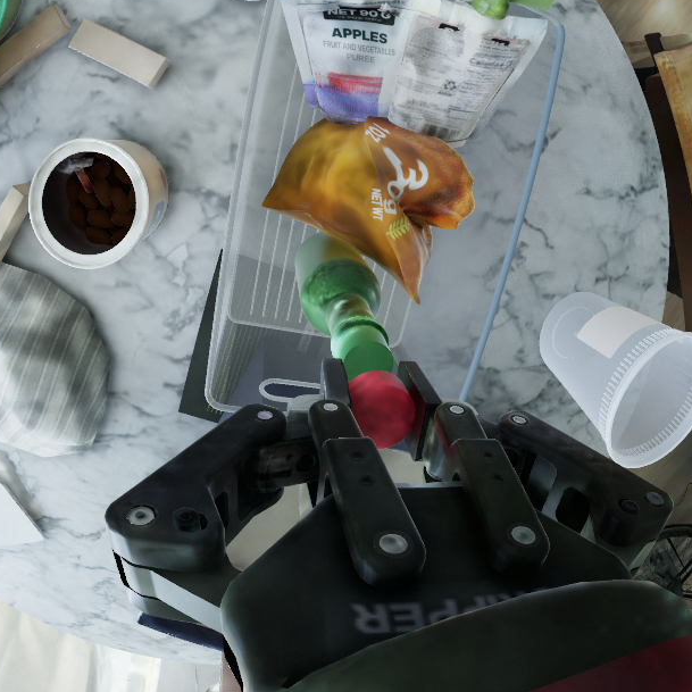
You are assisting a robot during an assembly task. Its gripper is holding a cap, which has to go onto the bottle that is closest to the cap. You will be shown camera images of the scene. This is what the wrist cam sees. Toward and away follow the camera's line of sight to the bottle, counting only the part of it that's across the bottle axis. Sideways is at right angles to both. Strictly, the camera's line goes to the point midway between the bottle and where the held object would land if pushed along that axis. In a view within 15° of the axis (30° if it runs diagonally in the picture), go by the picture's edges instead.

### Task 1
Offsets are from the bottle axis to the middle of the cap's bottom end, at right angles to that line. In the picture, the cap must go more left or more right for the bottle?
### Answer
More right
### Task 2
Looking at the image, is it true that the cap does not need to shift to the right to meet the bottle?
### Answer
No
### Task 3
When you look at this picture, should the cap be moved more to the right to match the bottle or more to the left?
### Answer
right
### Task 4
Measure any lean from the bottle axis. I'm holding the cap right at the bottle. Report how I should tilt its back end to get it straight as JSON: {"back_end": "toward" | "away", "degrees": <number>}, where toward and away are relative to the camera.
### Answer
{"back_end": "away", "degrees": 4}
